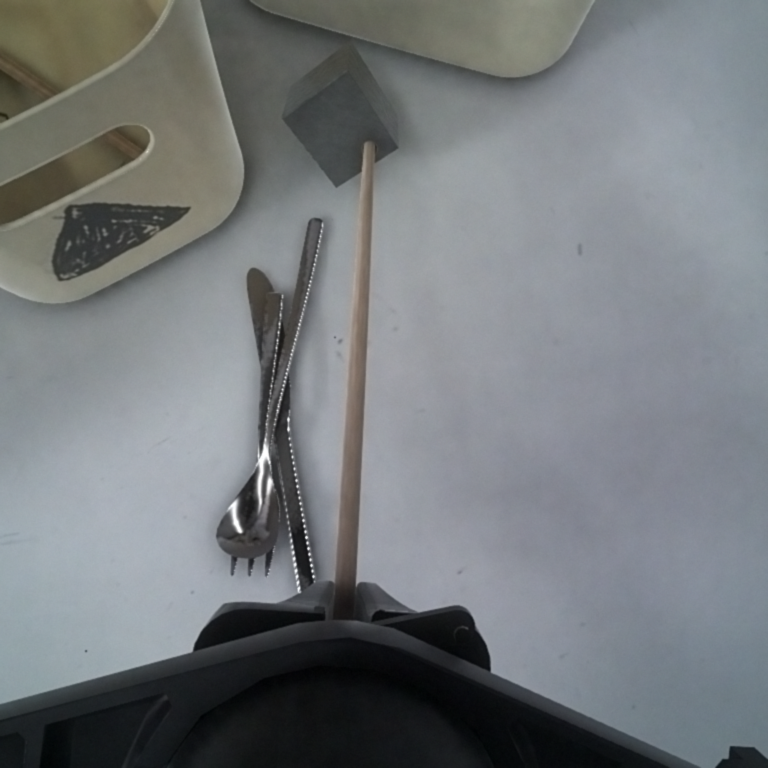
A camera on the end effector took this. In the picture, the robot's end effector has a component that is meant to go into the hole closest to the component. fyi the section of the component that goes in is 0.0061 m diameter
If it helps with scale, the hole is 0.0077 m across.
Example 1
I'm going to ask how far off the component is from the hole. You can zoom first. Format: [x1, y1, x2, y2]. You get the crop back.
[310, 100, 410, 200]
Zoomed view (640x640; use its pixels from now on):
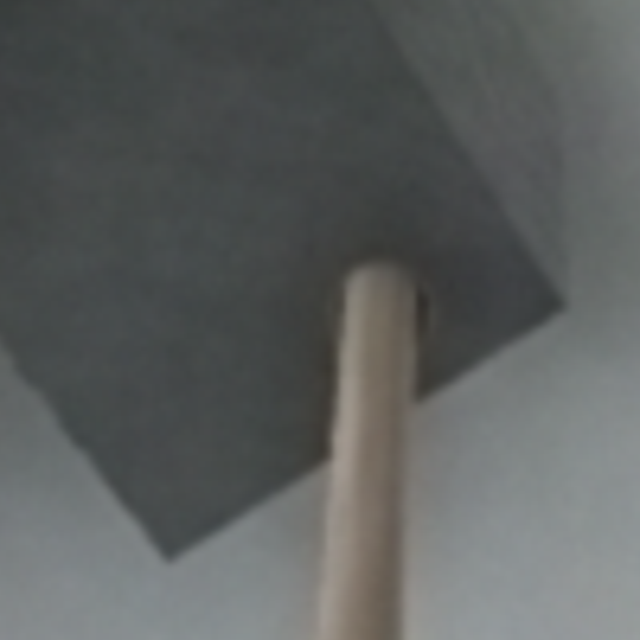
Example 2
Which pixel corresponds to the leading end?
(381, 287)
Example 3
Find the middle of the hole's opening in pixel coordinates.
(382, 314)
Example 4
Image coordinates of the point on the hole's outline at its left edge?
(335, 311)
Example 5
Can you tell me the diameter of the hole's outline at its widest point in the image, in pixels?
94 px
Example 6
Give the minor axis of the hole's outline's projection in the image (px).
91 px
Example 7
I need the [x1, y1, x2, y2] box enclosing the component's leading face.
[346, 257, 416, 316]
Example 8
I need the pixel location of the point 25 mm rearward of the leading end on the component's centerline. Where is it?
(369, 507)
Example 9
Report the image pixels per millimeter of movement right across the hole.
12.2
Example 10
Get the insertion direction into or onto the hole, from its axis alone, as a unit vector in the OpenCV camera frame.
[0.00, -0.75, 0.66]
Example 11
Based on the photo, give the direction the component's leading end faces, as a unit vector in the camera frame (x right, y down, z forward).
[0.03, -0.88, 0.47]
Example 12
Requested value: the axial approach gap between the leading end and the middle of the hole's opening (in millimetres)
4 mm
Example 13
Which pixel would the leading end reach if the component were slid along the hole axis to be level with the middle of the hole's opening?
(382, 265)
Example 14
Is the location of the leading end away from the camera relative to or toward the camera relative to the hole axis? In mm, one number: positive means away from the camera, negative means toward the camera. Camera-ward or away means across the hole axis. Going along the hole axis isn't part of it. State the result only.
-4
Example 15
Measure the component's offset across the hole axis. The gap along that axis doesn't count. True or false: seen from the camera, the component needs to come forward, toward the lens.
False
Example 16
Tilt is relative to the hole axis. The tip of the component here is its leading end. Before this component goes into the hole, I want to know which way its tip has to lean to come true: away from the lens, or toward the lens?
Away from the lens
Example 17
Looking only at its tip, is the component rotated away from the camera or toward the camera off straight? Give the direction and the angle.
Toward the camera, 13°
